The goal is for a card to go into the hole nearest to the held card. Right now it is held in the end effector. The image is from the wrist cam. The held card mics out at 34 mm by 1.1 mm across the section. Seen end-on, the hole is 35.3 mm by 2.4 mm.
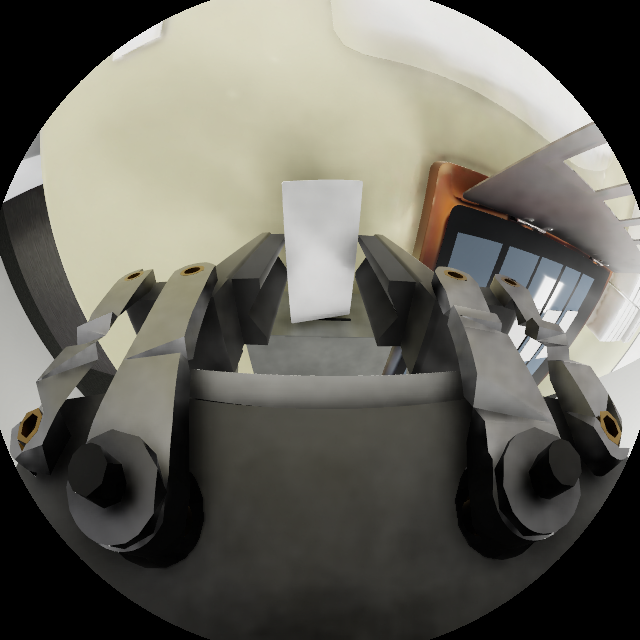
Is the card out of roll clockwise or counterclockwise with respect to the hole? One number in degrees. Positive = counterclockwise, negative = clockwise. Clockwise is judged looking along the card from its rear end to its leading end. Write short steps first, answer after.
Across its leading end, its midline runs from (291, 322) to (349, 313)
Matched to the hole, that would run from (291, 317) to (350, 318)
So it's rolled about 14° counterclockwise
Answer: 14
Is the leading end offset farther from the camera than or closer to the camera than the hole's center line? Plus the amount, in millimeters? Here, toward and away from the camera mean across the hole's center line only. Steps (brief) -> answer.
Leading end at (320, 318), hole at (320, 319)
Gap along the axis ≈ 1.9 mm
Pushed straight in, it lands at (320, 320)
Its miss has a component of 1.7 px closer to the camera
Scale that way ≈ 1.1 px/mm
Offset = 1.7 / 1.1 = 1.5 mm
Answer: 1.5 mm closer
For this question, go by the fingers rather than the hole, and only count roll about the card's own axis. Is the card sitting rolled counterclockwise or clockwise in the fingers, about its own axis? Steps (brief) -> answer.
Across its leading end, its midline runs from (291, 322) to (349, 313)
Square in the fingers, that would run from (291, 317) to (350, 318)
So it's rolled about 14° counterclockwise
Answer: counterclockwise
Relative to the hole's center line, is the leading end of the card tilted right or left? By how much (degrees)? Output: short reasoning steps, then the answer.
Leading end at (320, 318)
50 mm back along its center line: (322, 233)
If it were straight, that would be at (325, 232)
The difference has a component of 2.9 px left
At about 2.23 px/mm, that's 2.9 / 2.23 = 1.3 mm
Its rear end leans asin(1.3 / 50) = 1° that way, so its leading end points right
Answer: 1° right
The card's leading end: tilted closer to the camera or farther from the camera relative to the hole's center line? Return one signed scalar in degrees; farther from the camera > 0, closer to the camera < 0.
2
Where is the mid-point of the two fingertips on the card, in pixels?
(322, 255)
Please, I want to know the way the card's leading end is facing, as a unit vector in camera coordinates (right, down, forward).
[-0.01, 0.75, 0.66]
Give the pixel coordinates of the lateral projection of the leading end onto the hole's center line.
(320, 316)
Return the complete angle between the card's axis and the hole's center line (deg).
3
